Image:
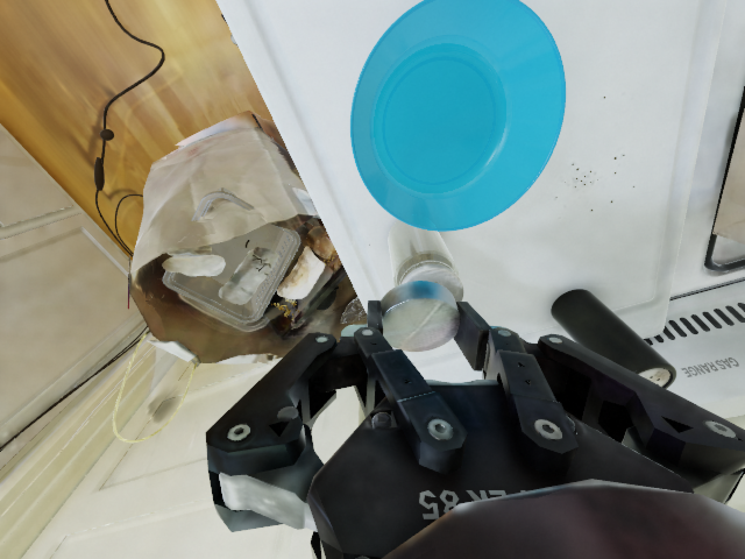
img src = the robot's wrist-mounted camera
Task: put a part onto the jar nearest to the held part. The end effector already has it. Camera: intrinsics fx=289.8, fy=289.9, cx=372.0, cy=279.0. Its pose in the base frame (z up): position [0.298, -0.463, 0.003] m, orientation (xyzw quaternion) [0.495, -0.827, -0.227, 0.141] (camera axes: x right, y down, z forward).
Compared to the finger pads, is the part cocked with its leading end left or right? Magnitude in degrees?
0°

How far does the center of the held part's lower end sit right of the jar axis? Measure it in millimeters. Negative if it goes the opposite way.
-10.5

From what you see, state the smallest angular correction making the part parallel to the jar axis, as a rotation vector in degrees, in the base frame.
[4, 8, 0]

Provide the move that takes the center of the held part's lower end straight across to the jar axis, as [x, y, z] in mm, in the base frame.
[-2.0, -10.3, 0.0]

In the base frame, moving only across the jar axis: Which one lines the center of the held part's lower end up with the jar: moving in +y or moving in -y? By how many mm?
-y, 10.3 mm

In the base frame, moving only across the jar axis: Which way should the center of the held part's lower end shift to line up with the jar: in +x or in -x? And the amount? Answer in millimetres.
-x, 2.0 mm

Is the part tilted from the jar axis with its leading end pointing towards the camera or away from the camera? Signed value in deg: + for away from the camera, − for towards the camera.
-9

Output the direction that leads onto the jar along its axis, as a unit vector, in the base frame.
[0.00, 0.00, -1.00]

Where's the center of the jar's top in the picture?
x=431, y=297

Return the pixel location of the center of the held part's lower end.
x=416, y=309

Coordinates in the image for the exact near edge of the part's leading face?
x=407, y=281

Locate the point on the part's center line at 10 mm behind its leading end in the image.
x=418, y=322

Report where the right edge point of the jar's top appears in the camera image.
x=464, y=288

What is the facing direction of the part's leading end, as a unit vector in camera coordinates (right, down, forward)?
[-0.01, -0.65, 0.76]

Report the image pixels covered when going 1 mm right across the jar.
1.7

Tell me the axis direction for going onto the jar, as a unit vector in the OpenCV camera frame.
[-0.01, -0.52, 0.86]

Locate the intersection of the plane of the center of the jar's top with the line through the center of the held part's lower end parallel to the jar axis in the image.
x=414, y=301
